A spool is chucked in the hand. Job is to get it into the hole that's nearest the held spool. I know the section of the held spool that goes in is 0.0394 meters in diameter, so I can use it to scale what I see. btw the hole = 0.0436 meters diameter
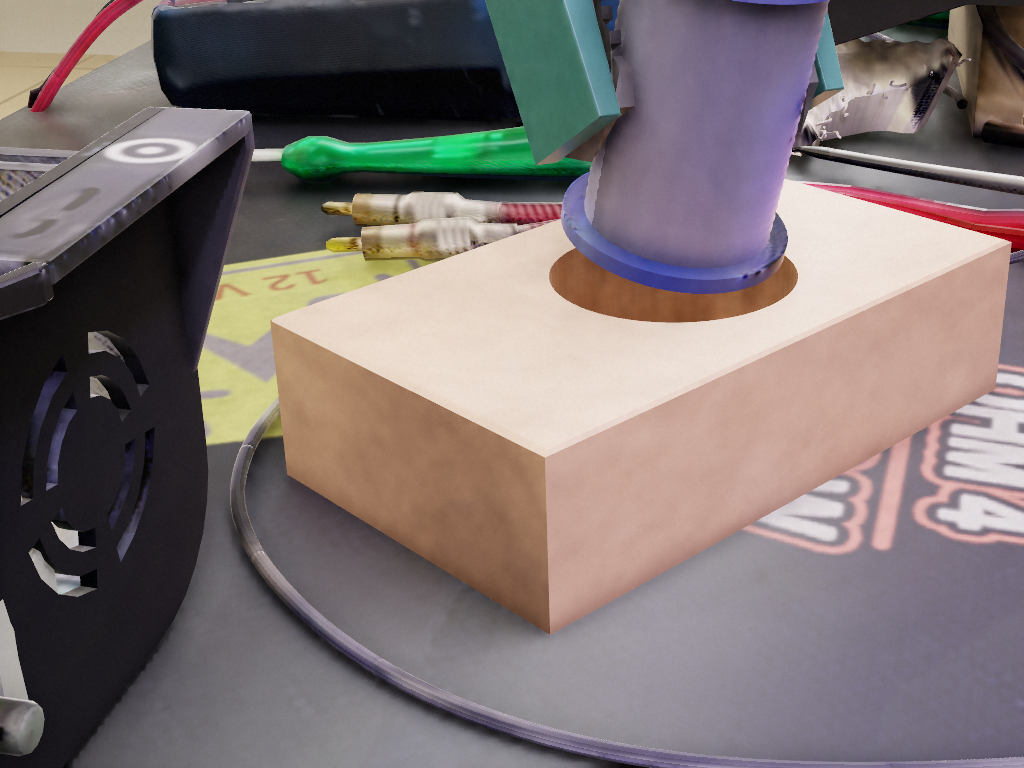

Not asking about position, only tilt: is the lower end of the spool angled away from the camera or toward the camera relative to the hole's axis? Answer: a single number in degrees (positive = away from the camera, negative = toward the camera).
10.0
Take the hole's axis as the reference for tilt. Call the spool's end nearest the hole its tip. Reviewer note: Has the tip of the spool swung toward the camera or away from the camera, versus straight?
The tip has swung 10.0° away from the camera.
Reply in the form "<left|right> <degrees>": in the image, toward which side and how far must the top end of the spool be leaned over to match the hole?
left 10.4
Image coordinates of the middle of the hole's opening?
(672, 272)
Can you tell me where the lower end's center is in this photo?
(672, 229)
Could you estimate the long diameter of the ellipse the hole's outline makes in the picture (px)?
248 px
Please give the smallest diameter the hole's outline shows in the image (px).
93 px
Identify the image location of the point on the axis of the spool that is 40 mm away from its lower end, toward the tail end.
(720, 14)
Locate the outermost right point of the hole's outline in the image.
(798, 273)
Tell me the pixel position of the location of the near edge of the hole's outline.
(671, 322)
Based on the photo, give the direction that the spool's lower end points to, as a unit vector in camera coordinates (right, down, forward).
[-0.13, 0.79, 0.59]
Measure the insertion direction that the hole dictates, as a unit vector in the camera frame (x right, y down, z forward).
[0.03, 0.90, 0.44]
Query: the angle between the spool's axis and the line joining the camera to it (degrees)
60.2°
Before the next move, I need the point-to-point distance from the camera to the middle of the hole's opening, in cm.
27.9 cm
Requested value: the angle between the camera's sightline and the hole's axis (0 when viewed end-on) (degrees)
68.1°
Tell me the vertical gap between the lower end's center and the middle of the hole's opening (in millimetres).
8.1 mm
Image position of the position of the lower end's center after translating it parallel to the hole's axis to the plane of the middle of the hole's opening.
(672, 273)
